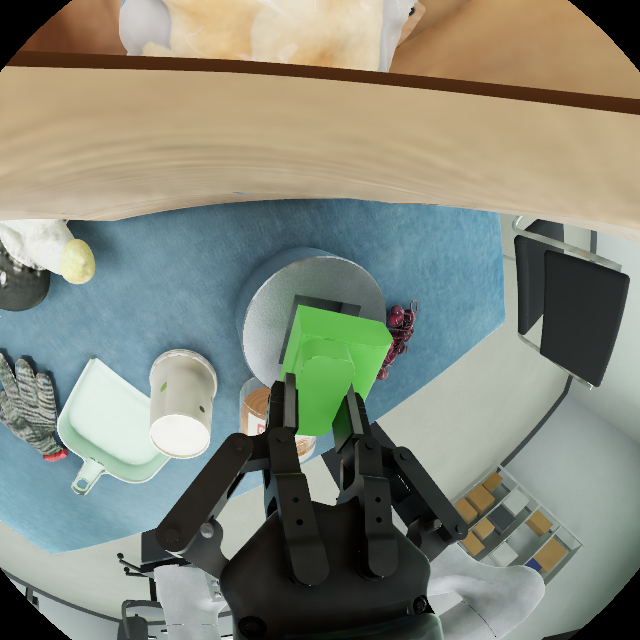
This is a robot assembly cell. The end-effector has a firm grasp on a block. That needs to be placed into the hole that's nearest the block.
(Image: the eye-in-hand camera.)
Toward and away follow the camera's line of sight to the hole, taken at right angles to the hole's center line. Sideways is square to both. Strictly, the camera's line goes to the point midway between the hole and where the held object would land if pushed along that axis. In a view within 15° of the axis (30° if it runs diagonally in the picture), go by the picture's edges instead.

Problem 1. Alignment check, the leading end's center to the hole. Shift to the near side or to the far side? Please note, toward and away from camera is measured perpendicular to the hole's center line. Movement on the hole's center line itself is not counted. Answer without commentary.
Far side
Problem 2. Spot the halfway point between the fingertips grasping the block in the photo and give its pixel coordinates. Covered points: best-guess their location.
(315, 396)
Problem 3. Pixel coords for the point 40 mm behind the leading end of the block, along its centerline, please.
(339, 387)
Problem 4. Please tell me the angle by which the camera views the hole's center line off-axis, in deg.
33°
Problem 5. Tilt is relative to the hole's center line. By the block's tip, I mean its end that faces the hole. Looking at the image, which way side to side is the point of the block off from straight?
Right
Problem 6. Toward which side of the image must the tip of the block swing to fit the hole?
Left
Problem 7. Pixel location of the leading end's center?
(329, 351)
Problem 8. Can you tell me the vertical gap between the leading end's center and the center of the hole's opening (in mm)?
41 mm
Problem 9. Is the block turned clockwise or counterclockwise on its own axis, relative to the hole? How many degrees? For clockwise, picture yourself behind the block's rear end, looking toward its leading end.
Counterclockwise, 1°
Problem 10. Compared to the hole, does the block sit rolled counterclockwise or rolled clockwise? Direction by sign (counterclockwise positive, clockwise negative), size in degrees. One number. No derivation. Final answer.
+1
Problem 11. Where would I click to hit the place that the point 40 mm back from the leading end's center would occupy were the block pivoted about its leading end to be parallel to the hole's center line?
(355, 381)
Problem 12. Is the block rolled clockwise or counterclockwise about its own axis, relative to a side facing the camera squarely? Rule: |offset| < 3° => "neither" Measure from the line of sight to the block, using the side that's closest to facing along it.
Clockwise
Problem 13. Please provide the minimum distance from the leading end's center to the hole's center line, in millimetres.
11 mm
